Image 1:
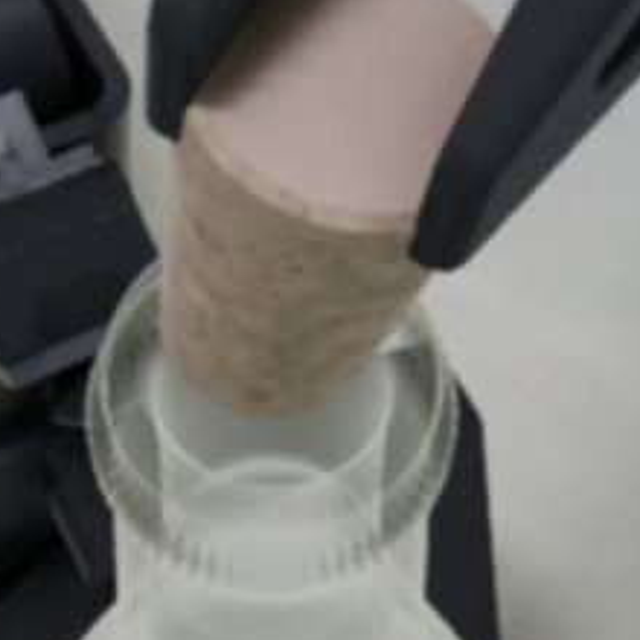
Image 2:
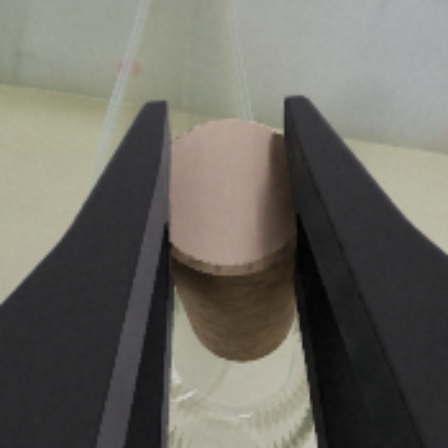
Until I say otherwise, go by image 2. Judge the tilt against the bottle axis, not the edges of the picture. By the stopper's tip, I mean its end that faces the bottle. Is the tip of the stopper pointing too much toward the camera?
No

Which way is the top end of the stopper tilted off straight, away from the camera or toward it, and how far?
Toward the camera, 8 degrees

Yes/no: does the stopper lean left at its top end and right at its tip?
yes

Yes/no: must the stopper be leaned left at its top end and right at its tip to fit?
no
